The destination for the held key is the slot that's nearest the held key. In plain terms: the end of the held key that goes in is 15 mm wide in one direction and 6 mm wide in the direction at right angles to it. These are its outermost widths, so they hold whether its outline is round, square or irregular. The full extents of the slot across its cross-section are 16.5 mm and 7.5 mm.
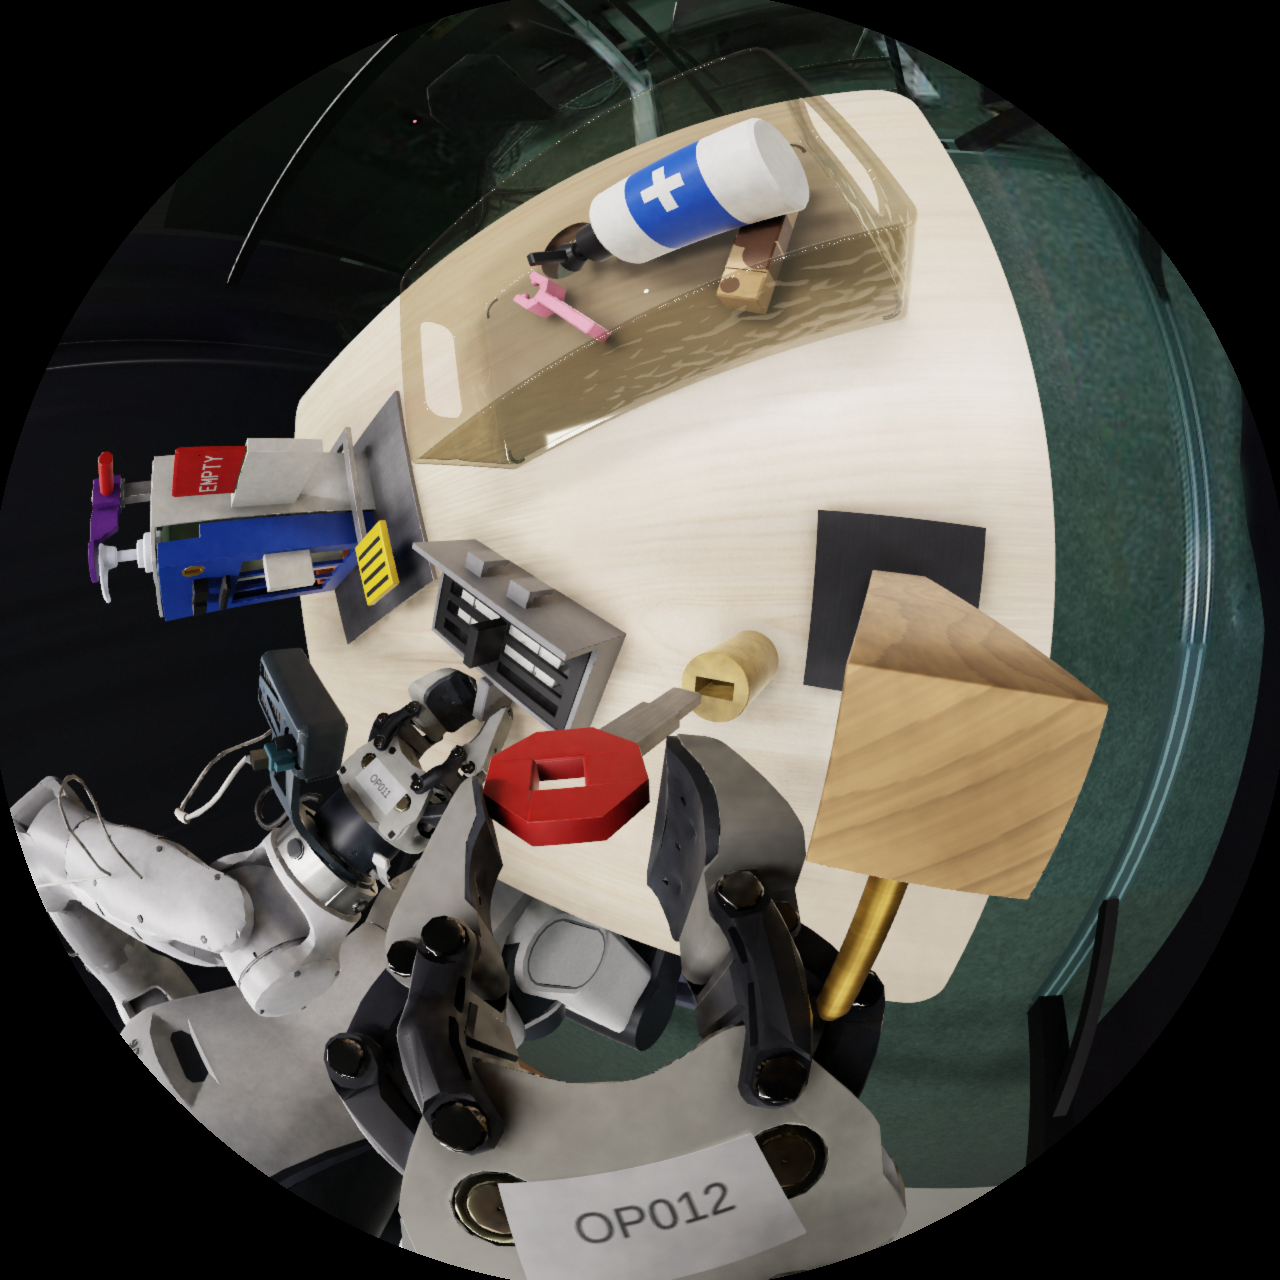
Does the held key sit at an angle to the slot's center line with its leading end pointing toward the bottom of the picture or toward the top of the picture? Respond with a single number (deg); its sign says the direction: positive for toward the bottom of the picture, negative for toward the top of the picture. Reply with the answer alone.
-6

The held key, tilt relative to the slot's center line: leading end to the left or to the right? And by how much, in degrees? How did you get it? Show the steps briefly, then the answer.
Leading end at (690, 692)
50 mm back along its center line: (601, 755)
If it were straight, that would be at (616, 744)
The difference has a component of 17.6 px to the left
At about 3.07 px/mm, that's 17.6 / 3.07 = 5.7 mm
Its rear end leans asin(5.7 / 50) = 7° that way, so its leading end points to the right
Final answer: 7° right

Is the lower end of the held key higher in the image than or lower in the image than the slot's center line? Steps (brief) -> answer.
Leading end at (690, 692), slot at (714, 688)
Gap along the axis ≈ 17.0 mm
Pushed straight in, it lands at (707, 680)
Its miss has a component of 7.3 px toward the top of the picture
Scale that way ≈ 2.38 px/mm
Offset = 7.3 / 2.38 = 3.1 mm
Final answer: higher

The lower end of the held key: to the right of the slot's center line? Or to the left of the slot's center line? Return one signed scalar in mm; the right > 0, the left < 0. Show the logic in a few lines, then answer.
Leading end at (690, 692), slot at (714, 688)
Gap along the axis ≈ 17.0 mm
Pushed straight in, it lands at (707, 680)
Its miss has a component of 6.7 px to the left
Scale that way ≈ 2.35 px/mm
Offset = 6.7 / 2.35 = 2.9 mm
Final answer: -2.9
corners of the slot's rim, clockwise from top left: (695, 675), (734, 683), (732, 701), (694, 693)
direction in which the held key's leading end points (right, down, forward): [0.59, -0.28, 0.76]
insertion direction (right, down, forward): [0.50, -0.19, 0.84]
